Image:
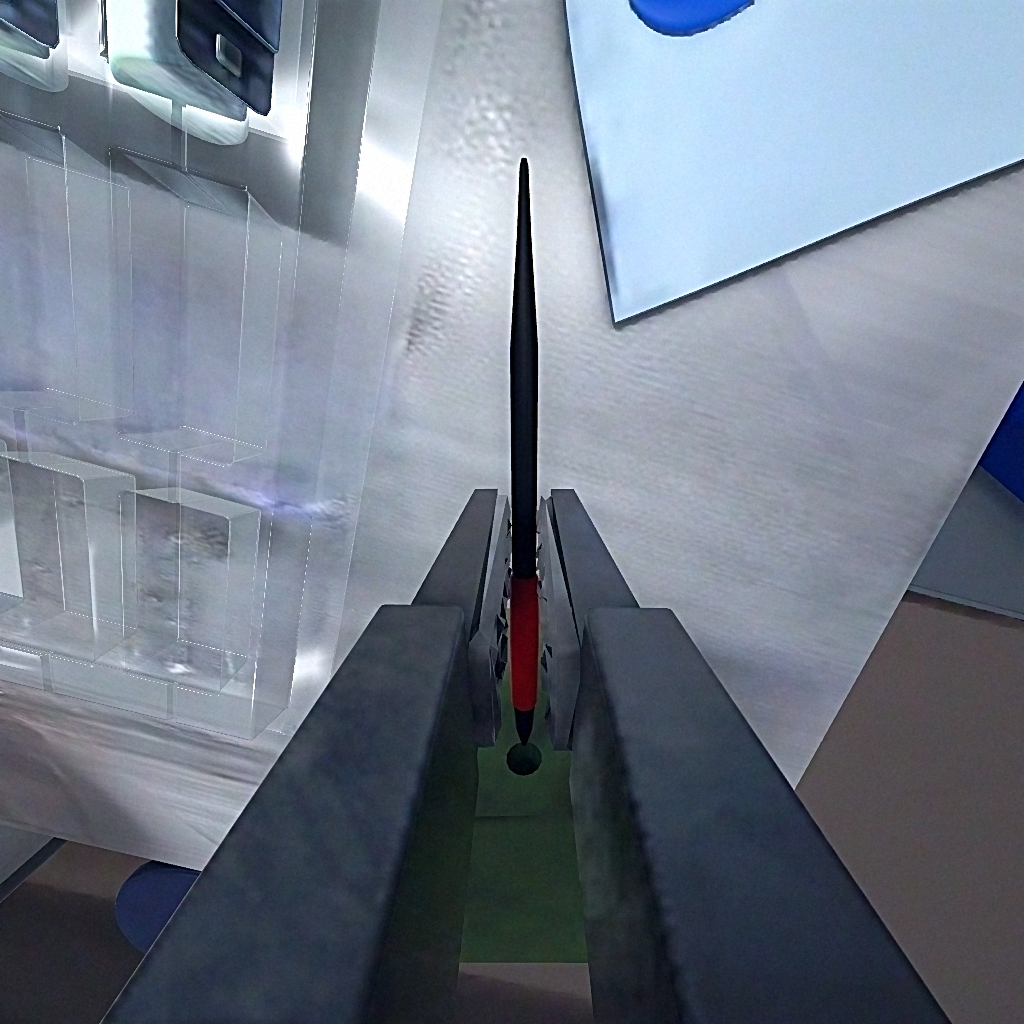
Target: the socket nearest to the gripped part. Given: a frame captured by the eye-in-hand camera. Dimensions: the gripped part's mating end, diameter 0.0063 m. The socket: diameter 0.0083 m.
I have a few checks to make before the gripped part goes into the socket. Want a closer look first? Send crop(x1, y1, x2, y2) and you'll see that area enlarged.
crop(410, 640, 610, 840)
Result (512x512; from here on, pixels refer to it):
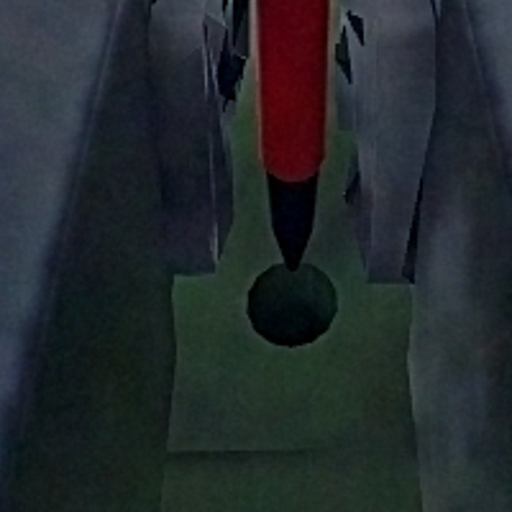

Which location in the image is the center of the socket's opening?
x=291, y=302

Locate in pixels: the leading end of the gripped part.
x=292, y=265

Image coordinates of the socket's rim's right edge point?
x=337, y=296

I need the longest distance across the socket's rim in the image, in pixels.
92

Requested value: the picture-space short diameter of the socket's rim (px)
84

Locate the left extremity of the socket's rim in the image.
x=246, y=307

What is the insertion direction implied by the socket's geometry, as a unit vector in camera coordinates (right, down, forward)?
[0.08, 0.96, 0.26]

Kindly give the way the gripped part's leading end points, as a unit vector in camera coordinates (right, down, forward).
[0.01, 0.96, 0.26]

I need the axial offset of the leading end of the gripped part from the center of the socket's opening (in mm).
2

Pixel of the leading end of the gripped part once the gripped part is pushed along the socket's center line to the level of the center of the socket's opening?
x=293, y=279

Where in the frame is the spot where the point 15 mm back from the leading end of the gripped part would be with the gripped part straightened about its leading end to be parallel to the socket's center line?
x=279, y=132

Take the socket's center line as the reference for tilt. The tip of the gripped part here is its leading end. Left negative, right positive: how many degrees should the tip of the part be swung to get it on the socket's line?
4°

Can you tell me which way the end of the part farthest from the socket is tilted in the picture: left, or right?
Right

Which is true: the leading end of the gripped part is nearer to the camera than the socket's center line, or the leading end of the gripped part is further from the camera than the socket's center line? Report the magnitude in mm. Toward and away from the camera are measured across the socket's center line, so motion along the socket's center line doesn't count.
2 mm further
